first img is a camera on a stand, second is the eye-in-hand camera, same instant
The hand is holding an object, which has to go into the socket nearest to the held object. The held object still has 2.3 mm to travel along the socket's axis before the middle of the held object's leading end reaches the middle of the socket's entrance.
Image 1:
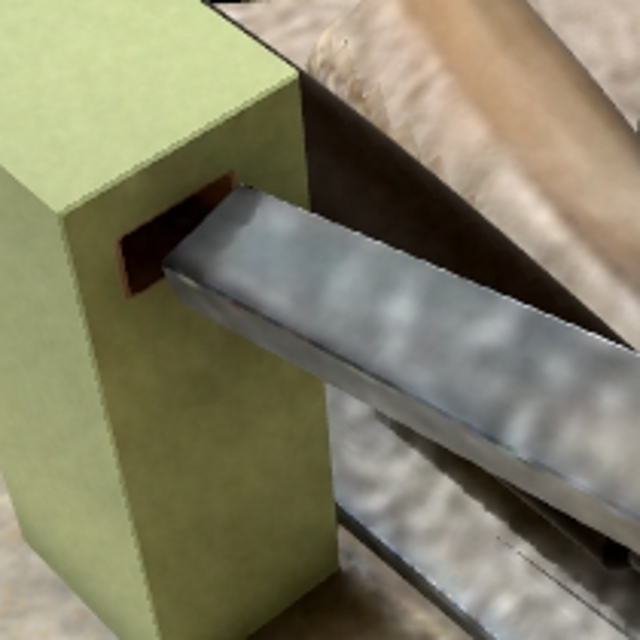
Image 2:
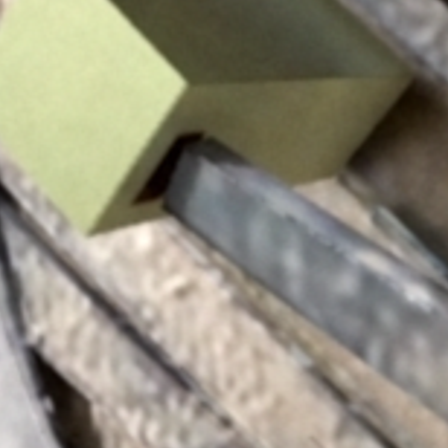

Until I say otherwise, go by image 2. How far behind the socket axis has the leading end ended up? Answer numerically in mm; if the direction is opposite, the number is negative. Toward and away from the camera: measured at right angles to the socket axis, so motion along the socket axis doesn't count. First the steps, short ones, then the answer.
Image 2: leading end at (182, 170), socket at (168, 168)
Image 1: leading end at (204, 240), socket at (180, 235)
Let g be the gap along the axis, d the offset away from image 2's camera, and s the offset downward in image 2
s ≈ -1.5 mm
In image 2 it looks 2.0 mm out along the axis: 0.93 g + 0.37 d = 2.0
In image 1 it looks -1.3 mm across the axis (down is positive): 0.84 d + 0.54 s = -1.3
Solving: g = 2.4 mm, d = -0.6 mm
So: -0.6
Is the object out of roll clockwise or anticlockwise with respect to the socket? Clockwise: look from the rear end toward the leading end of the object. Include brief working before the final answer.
Across its leading end, its midline runs from (173, 202) to (192, 136)
Matched to the socket, that would run from (168, 203) to (197, 135)
So it's rolled about 12° anticlockwise
So: anticlockwise
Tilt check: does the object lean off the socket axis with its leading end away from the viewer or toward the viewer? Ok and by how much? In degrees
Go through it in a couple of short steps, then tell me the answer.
If it were straight, the object would be seen about 69° from end-on
It's seen about 62° from end-on
Its rear end leans 69 - 62 = 7° toward the viewer, so its leading end points away from the viewer
So: 7° away
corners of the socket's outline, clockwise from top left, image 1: (119, 239), (229, 172), (237, 231), (130, 297)
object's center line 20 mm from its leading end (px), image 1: (345, 308)
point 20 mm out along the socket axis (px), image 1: (294, 328)
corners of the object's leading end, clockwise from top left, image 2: (177, 142), (207, 131), (187, 195), (158, 208)
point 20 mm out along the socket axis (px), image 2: (244, 248)
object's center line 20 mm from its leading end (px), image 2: (269, 231)
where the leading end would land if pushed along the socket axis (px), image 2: (174, 160)
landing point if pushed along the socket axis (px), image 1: (191, 229)
